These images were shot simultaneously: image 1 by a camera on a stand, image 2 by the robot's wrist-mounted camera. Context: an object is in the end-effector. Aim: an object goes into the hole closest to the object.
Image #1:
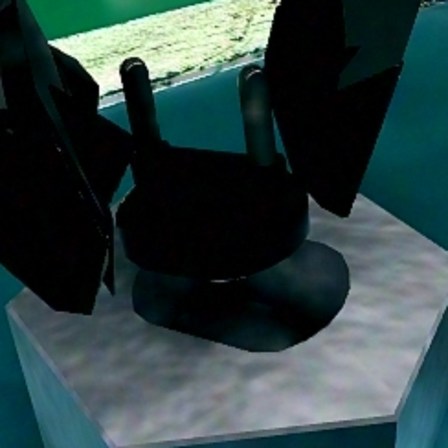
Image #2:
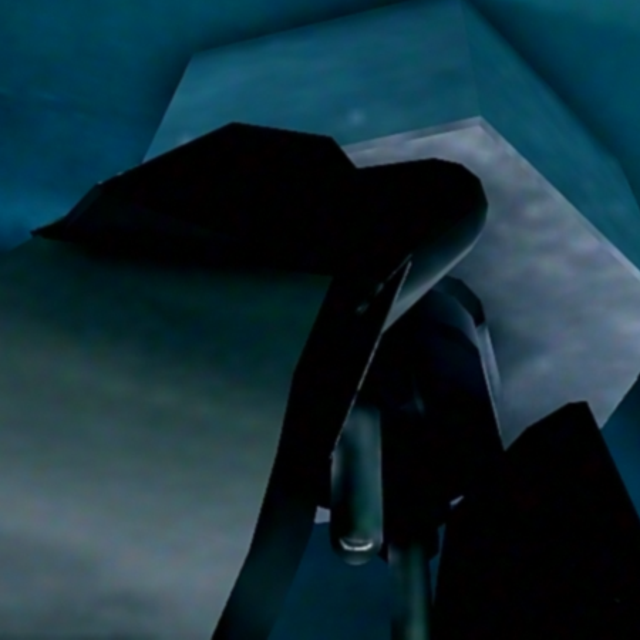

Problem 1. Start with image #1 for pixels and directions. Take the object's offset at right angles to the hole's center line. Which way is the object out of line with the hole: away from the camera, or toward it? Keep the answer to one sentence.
It is out of line away from the camera.
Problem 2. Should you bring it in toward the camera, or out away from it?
In toward the camera
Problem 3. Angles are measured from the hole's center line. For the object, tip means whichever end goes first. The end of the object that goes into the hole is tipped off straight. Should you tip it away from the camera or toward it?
away
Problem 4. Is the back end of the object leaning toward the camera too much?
No
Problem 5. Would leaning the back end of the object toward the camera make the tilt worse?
No
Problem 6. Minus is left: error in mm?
-3.2 mm
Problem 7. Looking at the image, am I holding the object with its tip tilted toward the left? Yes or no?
No
